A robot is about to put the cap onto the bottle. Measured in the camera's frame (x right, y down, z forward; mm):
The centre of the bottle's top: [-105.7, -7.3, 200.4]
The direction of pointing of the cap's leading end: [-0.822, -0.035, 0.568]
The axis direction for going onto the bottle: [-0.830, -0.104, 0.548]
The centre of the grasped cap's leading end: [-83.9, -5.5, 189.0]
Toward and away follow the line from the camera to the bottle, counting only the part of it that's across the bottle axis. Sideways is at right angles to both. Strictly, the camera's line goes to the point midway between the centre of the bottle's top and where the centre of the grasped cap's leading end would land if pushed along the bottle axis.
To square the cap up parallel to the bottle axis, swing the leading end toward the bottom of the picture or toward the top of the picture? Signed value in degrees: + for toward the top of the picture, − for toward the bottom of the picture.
4
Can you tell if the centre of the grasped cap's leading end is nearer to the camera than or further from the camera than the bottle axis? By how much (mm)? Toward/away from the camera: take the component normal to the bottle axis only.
Further, 2 mm
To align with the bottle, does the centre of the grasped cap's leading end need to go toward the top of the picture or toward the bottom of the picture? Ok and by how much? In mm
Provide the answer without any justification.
Down, 1 mm
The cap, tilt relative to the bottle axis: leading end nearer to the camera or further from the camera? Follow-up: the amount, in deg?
Further, 2°
